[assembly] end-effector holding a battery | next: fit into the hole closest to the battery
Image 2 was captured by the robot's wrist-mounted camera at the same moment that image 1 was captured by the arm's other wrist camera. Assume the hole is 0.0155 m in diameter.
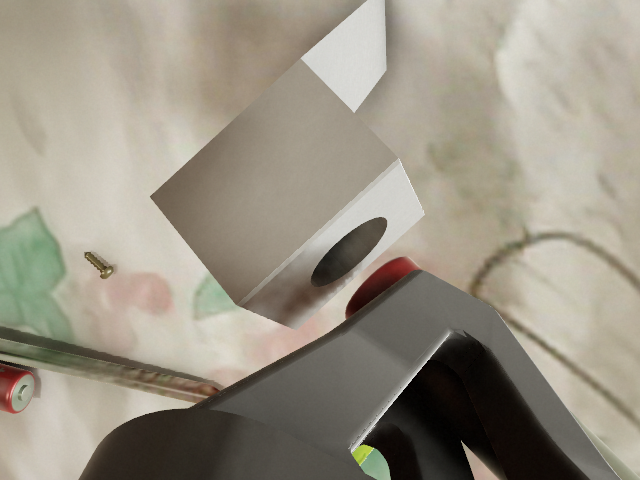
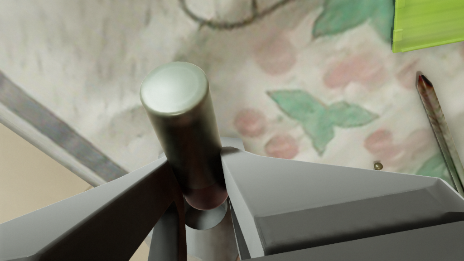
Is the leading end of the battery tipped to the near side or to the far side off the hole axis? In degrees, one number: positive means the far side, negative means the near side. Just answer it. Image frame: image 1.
+1.3

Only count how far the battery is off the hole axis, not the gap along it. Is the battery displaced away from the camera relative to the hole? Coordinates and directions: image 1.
Yes

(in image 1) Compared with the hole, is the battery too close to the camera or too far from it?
Too far

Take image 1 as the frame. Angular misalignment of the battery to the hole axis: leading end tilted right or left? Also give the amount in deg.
Left, 3.2°

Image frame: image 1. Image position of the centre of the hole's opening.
(349, 252)

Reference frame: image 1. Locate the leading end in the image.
(370, 281)

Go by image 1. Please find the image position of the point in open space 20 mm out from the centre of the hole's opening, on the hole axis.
(435, 349)

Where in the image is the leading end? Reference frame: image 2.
(207, 190)

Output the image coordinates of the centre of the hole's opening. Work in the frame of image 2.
(202, 205)

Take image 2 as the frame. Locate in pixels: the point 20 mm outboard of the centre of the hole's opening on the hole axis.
(195, 176)

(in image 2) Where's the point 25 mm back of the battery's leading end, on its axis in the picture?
(193, 149)

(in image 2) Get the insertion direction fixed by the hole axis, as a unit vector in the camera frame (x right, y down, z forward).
[0.03, 0.54, 0.84]

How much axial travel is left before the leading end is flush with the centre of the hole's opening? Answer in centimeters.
0.48 cm

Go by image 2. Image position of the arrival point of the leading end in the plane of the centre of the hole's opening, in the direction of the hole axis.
(208, 197)

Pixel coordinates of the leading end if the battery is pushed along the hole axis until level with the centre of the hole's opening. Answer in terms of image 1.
(351, 259)

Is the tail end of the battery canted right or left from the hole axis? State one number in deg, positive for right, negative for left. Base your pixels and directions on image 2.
-3.3

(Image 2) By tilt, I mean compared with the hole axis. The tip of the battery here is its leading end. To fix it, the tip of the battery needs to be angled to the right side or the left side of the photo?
It needs to be angled to the left side.
